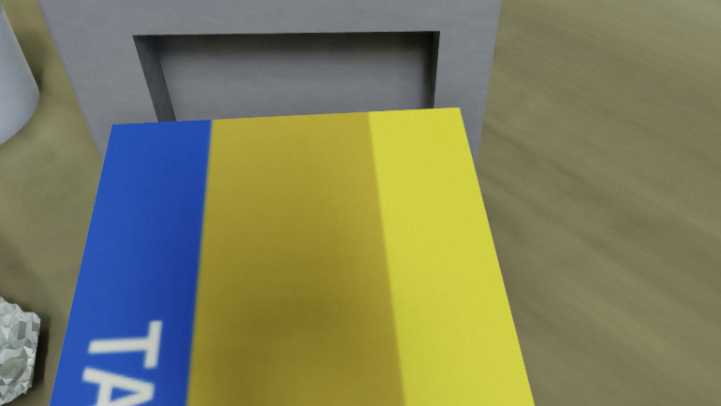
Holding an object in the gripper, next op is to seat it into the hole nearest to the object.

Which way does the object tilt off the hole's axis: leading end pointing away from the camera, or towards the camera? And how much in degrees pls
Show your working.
Leading end at (293, 183)
50 mm back along its center line: (296, 363)
If it were straight, that would be at (272, 350)
The difference has a component of 13.3 px away from the camera
At about 2.29 px/mm, that's 13.3 / 2.29 = 5.8 mm
Its rear end leans asin(5.8 / 50) = 7° that way, so its leading end points towards the camera
=> towards, 7°

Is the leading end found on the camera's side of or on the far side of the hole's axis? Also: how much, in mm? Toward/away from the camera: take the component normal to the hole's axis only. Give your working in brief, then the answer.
Leading end at (293, 183), hole at (292, 112)
Gap along the axis ≈ 27.5 mm
Pushed straight in, it lands at (301, 119)
Its miss has a component of 5.4 px away from the camera
Scale that way ≈ 2.5 px/mm
Offset = 5.4 / 2.5 = 2.2 mm
=> far side, 2.2 mm

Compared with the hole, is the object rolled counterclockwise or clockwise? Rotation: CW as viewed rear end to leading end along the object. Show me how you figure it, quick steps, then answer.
Across its leading end, its midline runs from (140, 191) to (445, 176)
Matched to the hole, that would run from (141, 194) to (445, 173)
So it's rolled about 2° clockwise
=> clockwise

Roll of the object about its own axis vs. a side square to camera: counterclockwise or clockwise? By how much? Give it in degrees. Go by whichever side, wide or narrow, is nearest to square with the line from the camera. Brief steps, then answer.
Across its leading end, its midline runs from (140, 191) to (445, 176)
Square to the camera, that would run from (138, 187) to (444, 180)
So it's rolled about 3° counterclockwise
=> counterclockwise, 3°

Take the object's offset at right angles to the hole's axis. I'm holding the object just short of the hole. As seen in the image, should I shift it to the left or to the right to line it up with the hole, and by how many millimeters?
To the left, 3.1 mm

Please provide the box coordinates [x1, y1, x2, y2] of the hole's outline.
[132, 30, 440, 178]

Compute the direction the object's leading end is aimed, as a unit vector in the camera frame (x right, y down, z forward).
[-0.05, -0.77, 0.64]

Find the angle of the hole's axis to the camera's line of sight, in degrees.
40°

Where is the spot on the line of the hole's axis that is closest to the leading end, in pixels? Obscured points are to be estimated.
(282, 177)
